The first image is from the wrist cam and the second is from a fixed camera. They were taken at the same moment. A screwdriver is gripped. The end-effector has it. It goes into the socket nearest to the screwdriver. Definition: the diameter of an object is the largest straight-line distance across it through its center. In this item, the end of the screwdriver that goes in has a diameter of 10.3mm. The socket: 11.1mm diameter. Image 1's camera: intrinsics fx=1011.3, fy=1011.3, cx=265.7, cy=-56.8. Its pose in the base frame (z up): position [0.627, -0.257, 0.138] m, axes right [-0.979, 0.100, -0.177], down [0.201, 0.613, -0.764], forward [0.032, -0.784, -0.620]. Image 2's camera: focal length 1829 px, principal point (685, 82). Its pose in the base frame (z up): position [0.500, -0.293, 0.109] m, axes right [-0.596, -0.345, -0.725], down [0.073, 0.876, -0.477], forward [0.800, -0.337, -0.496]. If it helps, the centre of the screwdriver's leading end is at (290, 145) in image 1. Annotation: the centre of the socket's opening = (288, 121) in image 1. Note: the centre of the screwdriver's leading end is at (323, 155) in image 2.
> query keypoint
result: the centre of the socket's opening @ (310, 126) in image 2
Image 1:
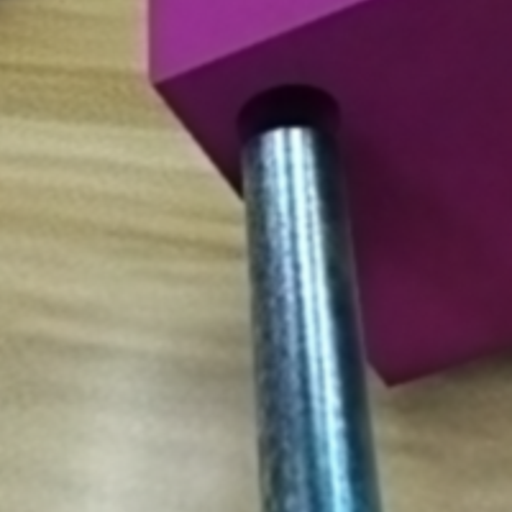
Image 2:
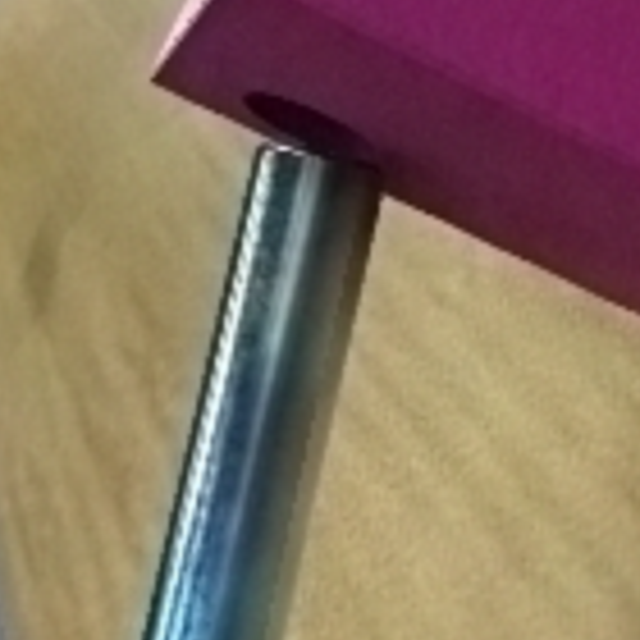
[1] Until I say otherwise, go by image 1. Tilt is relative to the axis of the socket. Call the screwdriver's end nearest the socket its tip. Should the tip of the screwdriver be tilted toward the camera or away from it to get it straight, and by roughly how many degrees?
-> Away from the camera, 15°
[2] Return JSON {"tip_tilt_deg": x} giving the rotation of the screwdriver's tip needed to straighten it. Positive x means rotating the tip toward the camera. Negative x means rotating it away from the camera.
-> {"tip_tilt_deg": -15}
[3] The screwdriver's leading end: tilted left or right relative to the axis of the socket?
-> right
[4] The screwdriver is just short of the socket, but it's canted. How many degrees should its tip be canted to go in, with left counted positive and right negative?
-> +4°
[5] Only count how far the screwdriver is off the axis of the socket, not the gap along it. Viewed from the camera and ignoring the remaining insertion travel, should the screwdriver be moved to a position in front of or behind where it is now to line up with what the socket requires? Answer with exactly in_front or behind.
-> in_front
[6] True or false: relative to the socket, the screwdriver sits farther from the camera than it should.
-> True
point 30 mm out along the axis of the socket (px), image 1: (332, 400)
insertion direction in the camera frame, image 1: [-0.10, -0.61, 0.78]
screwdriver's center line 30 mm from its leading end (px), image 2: (236, 541)
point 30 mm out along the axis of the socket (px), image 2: (137, 494)
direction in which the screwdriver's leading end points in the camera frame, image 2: [0.19, -0.97, 0.13]
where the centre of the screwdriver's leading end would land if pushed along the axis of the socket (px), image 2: (330, 139)
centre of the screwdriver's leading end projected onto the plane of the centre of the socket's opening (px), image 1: (289, 135)
